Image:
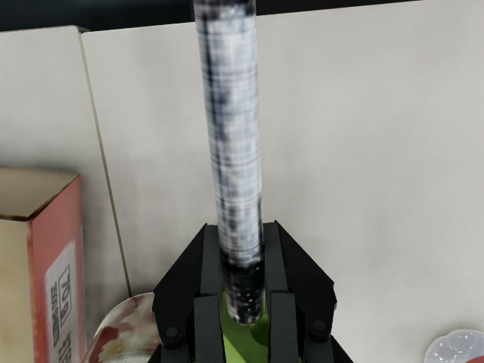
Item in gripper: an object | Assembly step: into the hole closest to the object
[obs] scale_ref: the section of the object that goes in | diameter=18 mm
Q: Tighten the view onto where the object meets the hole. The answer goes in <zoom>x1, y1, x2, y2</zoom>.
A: <zoom>140, 153, 350, 363</zoom>
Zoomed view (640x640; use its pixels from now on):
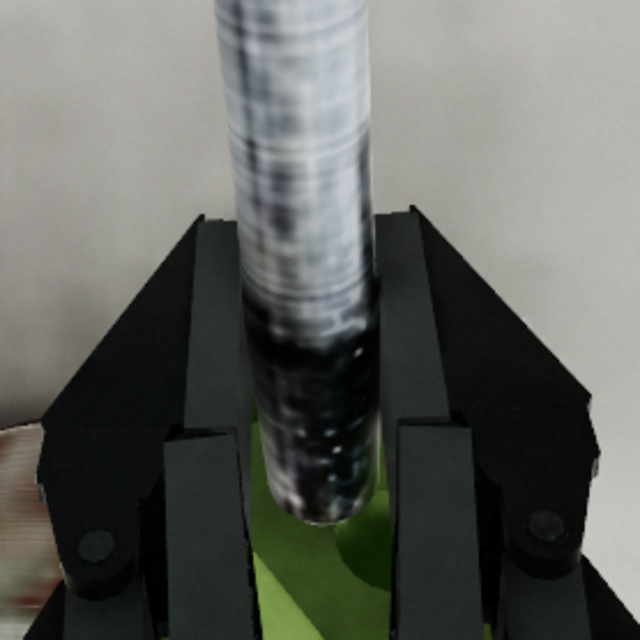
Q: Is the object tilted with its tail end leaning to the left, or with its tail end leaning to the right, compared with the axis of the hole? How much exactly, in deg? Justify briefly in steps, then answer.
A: Leading end at (324, 489)
50 mm back along its center line: (306, 234)
If it were straight, that would be at (365, 232)
The difference has a component of 56.6 px to the left
At about 7.69 px/mm, that's 56.6 / 7.69 = 7.4 mm
Its tail end leans asin(7.4 / 50) = 9° that way, so its leading end points to the right
So: Left, 9 degrees
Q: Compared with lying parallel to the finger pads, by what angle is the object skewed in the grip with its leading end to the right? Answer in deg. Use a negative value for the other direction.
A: 1
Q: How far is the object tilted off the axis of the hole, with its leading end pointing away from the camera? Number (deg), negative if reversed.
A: 2
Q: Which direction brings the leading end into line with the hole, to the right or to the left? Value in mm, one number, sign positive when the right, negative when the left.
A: 12.0
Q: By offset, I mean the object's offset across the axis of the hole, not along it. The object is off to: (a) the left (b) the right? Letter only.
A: a
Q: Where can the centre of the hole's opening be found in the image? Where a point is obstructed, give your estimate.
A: (395, 539)
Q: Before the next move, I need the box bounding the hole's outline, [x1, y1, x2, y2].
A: [335, 490, 454, 592]
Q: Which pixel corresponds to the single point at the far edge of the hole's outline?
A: (402, 491)
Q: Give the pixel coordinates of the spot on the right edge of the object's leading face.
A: (374, 494)
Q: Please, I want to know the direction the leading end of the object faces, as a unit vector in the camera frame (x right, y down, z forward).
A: [0.05, 0.84, 0.55]
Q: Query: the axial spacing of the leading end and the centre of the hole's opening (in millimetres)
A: 9.4 mm
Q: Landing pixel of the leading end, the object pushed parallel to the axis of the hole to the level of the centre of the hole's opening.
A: (318, 529)
